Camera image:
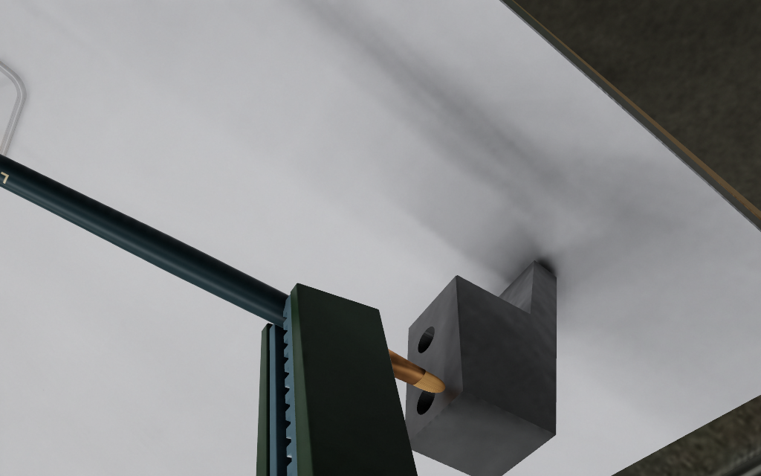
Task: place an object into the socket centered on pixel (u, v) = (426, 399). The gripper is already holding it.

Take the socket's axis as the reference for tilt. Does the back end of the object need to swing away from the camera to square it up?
Yes
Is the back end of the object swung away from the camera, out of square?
No
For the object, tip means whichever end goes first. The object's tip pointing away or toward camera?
away
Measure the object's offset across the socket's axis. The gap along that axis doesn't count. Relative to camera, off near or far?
Near
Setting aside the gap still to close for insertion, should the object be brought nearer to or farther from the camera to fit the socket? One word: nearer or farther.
farther
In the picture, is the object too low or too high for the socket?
It's too high in the picture.
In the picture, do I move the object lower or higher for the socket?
Move it lower in the picture.
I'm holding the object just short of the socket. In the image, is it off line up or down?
up
